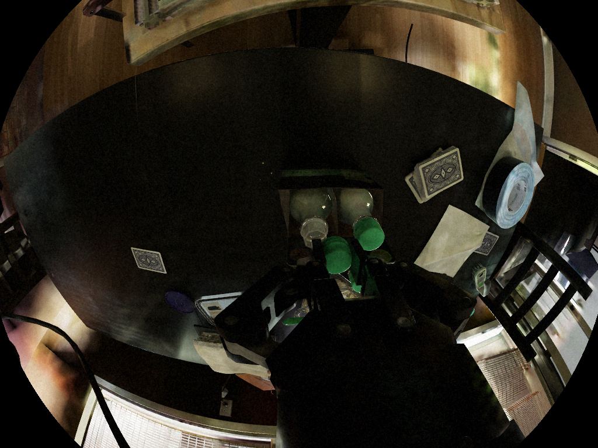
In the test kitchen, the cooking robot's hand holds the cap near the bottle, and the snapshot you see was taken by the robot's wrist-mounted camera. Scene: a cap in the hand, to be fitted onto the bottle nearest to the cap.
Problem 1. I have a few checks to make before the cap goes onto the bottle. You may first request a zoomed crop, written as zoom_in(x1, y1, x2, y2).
zoom_in(270, 200, 370, 300)
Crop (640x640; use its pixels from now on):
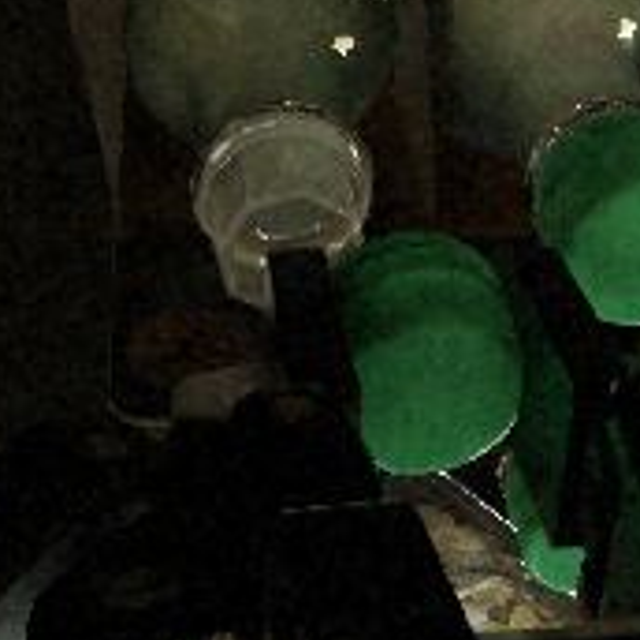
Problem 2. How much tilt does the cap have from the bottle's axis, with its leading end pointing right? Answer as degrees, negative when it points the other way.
0
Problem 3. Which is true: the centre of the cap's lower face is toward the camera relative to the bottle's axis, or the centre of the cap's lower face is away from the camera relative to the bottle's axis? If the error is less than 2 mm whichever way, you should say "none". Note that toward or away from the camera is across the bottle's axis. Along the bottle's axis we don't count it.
Away
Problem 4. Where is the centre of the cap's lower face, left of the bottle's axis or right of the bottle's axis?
Right
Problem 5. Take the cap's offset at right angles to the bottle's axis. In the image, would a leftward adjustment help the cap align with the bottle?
Yes
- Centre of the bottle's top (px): (292, 254)
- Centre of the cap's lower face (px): (405, 310)
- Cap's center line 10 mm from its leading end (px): (417, 358)
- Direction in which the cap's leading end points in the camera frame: [-0.02, -0.50, 0.87]
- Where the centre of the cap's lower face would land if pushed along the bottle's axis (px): (394, 265)
